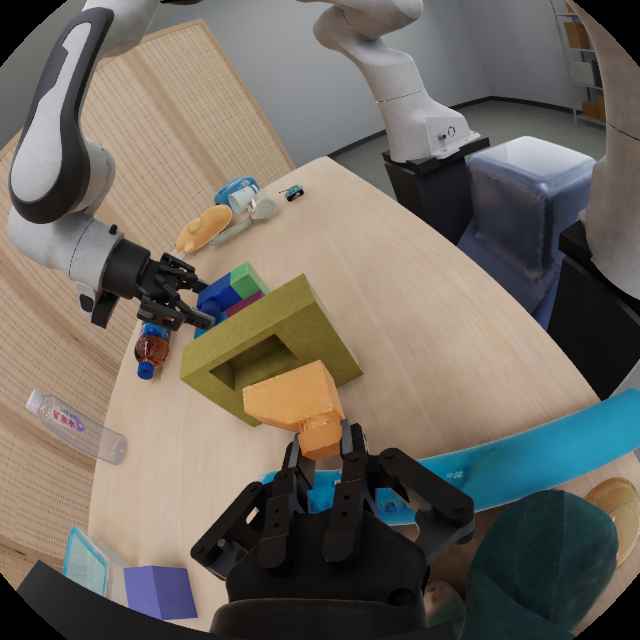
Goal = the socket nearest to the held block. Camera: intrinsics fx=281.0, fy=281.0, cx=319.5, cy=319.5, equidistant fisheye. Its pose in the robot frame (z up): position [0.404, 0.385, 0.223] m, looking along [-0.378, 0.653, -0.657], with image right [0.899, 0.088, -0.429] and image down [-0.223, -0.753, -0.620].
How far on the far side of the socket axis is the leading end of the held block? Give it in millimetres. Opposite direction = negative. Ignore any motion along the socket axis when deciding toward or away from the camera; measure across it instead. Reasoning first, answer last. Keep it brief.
Leading end at [288, 383], socket at [252, 365]
Gap along the axis ≈ 26.6 mm
Pushed straight in, it lands at [282, 357]
Its miss has a component of 3.2 px towards the camera
Scale that way ≈ 0.85 px/mm
Offset = 3.2 / 0.85 = 3.8 mm
Answer: -3.8
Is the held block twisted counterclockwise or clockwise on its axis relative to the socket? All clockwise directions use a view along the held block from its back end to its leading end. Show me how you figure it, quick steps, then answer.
Across its leading end, its midline runs from [252, 396] to [327, 369]
Matched to the socket, that would run from [254, 397] to [325, 367]
So it's rolled about 6° clockwise
Answer: clockwise
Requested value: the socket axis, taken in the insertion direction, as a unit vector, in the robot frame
[-0.37, 0.93, 0.00]
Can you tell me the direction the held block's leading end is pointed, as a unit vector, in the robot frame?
[-0.29, 0.95, 0.12]
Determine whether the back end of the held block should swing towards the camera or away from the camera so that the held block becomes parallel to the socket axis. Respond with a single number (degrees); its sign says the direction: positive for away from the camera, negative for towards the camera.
-8
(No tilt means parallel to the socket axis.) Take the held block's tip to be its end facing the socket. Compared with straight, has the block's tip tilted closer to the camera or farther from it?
Closer to the camera.
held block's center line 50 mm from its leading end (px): [302, 448]
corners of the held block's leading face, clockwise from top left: [241, 388], [320, 358], [333, 378], [262, 403]
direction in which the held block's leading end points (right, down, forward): [-0.23, -0.72, 0.65]
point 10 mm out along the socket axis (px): [254, 374]
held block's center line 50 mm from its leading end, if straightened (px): [303, 444]
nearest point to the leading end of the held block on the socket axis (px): [256, 391]
